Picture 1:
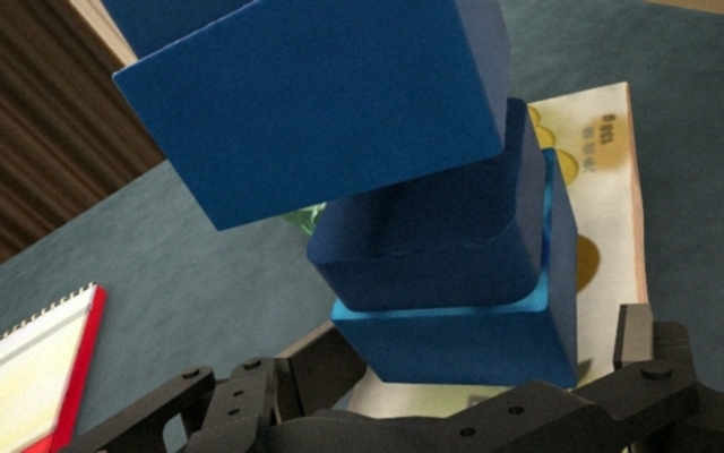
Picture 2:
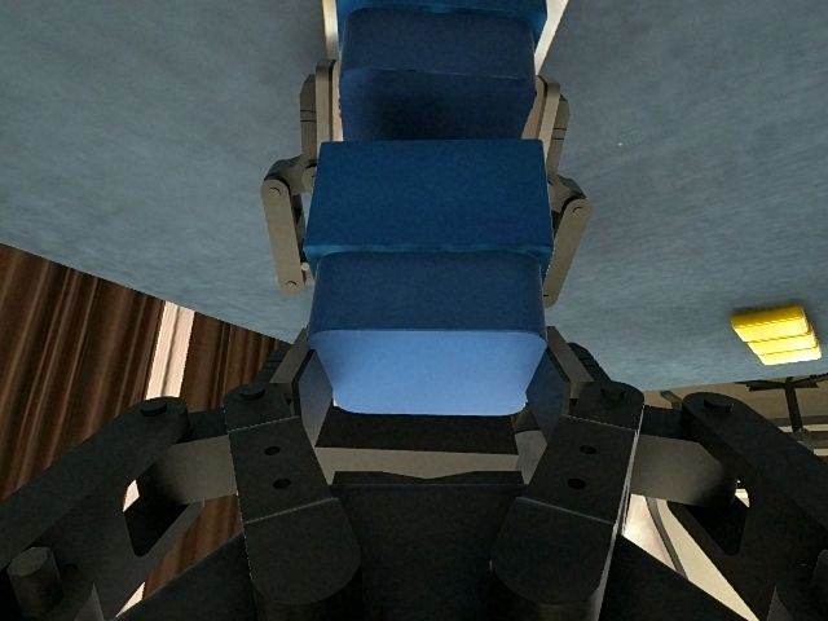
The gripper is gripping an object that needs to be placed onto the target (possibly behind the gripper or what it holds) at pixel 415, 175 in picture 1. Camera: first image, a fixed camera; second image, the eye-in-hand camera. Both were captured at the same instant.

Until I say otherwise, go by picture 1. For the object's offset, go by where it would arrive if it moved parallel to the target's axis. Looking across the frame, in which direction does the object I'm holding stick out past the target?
To the left.

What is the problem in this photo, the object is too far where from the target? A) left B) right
A

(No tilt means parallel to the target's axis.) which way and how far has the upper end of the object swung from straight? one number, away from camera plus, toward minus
+9°

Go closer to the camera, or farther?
Farther.

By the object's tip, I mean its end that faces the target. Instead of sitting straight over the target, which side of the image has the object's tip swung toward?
Left

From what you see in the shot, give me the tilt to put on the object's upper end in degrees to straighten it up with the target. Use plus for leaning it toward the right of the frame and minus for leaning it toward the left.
-4°
